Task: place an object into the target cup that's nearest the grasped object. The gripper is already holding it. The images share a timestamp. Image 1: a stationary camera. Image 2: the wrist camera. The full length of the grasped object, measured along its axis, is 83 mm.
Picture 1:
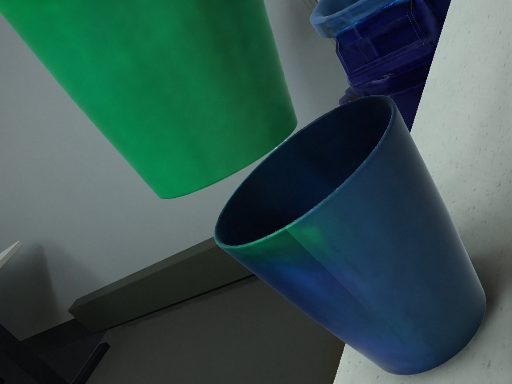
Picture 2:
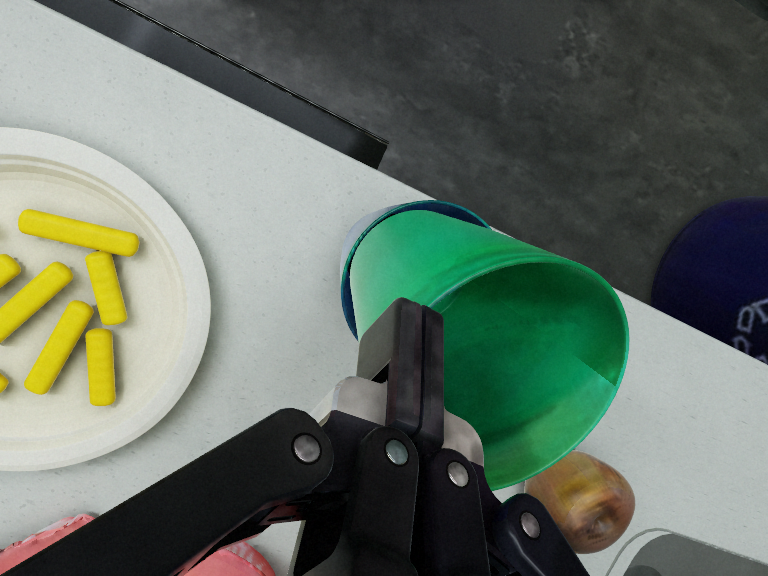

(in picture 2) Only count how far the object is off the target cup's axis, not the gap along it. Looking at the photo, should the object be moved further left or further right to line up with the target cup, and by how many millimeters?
Further right, 14.1 mm
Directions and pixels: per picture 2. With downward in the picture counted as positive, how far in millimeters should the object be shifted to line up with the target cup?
+13.7 mm
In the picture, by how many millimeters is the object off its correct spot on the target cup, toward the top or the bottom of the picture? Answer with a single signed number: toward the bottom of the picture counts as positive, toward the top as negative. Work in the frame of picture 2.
-13.7 mm
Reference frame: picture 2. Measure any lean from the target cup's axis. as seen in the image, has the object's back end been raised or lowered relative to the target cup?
it's been lowered.
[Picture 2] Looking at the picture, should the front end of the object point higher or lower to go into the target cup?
lower
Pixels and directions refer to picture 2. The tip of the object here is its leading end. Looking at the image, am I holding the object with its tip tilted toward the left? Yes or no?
Yes
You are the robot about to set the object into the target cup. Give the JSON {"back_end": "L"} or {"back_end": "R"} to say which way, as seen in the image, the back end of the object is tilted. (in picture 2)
{"back_end": "R"}
